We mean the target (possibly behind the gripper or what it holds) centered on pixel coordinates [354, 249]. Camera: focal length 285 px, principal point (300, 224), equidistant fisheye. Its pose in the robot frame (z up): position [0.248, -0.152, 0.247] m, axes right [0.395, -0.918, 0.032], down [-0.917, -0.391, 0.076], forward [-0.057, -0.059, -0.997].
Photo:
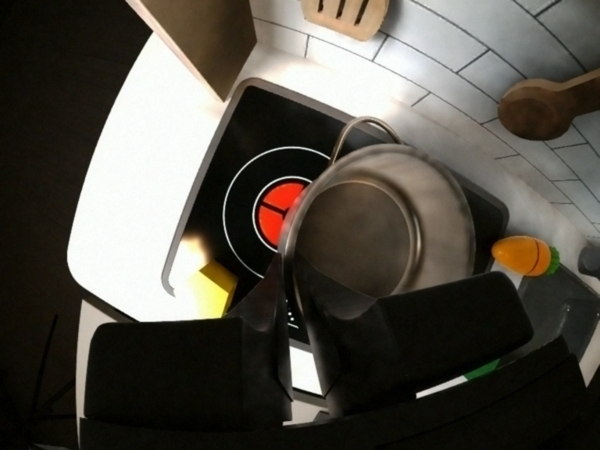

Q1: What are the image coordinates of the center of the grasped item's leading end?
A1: (355, 250)

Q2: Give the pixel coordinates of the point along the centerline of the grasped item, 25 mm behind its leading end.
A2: (374, 255)

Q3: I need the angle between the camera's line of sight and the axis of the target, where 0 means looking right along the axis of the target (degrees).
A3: 16

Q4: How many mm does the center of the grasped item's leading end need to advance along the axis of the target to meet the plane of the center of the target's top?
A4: Hard to tell at this size: about 20 to 44 mm. A closer look would help.

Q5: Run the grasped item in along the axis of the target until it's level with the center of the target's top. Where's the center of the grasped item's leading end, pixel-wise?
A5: (346, 243)

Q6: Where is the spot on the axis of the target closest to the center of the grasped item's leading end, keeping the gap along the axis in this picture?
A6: (364, 256)

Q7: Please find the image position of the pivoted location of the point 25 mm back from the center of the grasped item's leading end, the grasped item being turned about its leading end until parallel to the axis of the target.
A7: (365, 256)

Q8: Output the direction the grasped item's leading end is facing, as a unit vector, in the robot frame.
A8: [-0.12, 0.20, -0.97]

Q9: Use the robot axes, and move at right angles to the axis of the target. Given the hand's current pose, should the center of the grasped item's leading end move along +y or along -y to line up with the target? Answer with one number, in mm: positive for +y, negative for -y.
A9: -7.6

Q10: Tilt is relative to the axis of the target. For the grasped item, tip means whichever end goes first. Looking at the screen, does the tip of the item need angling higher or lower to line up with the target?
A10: Higher

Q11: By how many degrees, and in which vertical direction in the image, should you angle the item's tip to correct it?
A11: 2° up

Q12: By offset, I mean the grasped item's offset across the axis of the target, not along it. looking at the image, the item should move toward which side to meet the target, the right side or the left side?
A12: the right side

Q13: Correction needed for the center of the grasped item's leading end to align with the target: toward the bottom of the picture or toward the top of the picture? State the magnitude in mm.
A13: 4.9 mm down

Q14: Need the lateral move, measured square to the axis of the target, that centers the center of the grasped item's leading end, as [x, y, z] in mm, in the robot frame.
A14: [-2.1, -7.6, 0.0]

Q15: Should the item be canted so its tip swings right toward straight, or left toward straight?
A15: Right

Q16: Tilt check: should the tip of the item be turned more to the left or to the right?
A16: right

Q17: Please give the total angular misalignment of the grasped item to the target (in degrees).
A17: 13
